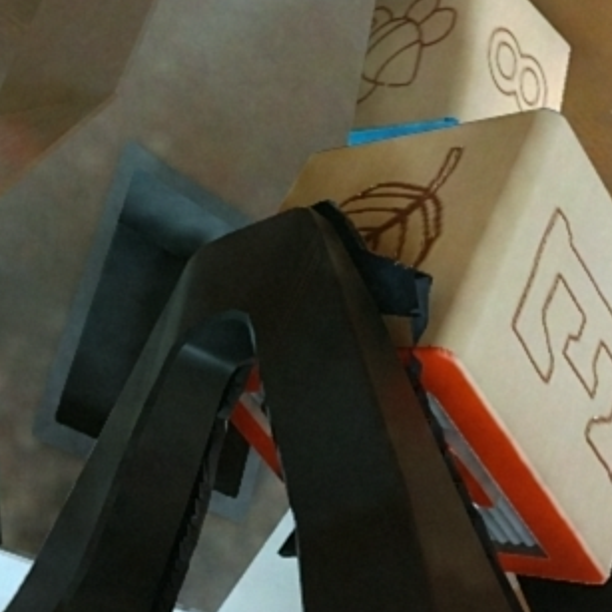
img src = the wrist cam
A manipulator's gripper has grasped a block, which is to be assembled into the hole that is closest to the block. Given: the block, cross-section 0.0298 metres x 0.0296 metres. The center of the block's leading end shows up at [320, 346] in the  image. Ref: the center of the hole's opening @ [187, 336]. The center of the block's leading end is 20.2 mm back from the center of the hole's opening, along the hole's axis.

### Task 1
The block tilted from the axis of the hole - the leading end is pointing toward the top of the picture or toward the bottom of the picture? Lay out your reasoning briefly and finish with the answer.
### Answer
Leading end at [320, 346]
20 mm back along its center line: [486, 340]
If it were straight, that would be at [487, 353]
The difference has a component of 12.9 px toward the top of the picture
At about 10.86 px/mm, that's 12.9 / 10.86 = 1.2 mm
Its tail end leans asin(1.2 / 20) = 3° that way, so its leading end points toward the bottom of the picture
=> Down

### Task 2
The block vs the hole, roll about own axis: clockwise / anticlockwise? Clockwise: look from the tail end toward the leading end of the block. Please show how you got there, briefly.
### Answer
Across its leading end, its midline runs from [260, 459] to [372, 247]
Matched to the hole, that would run from [293, 486] to [344, 219]
So it's rolled about 21° clockwise
=> Clockwise

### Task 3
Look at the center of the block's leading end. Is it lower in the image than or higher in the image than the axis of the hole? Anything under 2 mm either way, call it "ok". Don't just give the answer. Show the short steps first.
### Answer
Leading end at [320, 346], hole at [187, 336]
Gap along the axis ≈ 20.2 mm
Pushed straight in, it lands at [188, 340]
Its miss has a component of 4.0 px toward the bottom of the picture
Scale that way ≈ 8.47 px/mm
Offset = 4.0 / 8.47 = 0.5 mm
=> ok

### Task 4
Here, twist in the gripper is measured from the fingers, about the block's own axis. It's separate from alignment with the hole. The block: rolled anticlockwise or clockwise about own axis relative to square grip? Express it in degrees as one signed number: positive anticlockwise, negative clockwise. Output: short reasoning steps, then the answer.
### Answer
Across its leading end, its midline runs from [260, 459] to [372, 247]
Square in the fingers, that would run from [281, 479] to [355, 228]
So it's rolled about 14° clockwise
=> -14

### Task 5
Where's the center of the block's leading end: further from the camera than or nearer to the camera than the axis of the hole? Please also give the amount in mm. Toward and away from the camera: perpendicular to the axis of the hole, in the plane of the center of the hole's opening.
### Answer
Further, 0.2 mm

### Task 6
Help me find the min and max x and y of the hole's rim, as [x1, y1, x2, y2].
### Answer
[53, 165, 295, 500]

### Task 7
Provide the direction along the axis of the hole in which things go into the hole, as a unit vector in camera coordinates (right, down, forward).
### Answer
[-0.67, 0.10, 0.73]

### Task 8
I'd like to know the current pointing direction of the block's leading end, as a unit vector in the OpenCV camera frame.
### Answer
[-0.67, 0.16, 0.73]

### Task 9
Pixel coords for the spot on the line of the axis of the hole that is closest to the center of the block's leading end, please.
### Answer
[319, 341]
